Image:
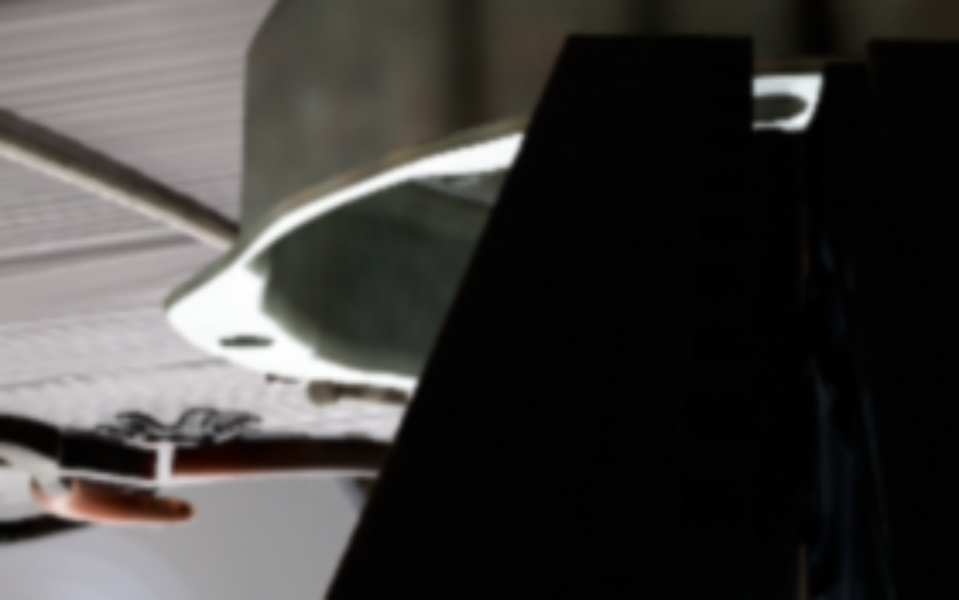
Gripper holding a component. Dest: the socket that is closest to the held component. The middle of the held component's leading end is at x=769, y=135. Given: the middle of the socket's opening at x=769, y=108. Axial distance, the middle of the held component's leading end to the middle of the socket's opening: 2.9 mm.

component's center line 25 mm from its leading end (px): x=765, y=579
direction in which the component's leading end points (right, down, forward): [0.01, -0.97, 0.23]
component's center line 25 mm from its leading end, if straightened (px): x=810, y=577
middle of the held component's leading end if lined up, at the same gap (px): x=773, y=154

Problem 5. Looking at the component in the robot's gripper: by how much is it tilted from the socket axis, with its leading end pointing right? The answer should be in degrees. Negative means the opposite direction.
5

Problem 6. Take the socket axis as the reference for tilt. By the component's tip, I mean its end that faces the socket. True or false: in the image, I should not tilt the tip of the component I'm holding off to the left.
False

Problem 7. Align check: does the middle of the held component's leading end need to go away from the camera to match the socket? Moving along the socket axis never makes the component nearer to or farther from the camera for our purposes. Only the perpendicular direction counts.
yes

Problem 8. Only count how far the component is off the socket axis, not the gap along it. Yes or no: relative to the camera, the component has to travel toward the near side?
No
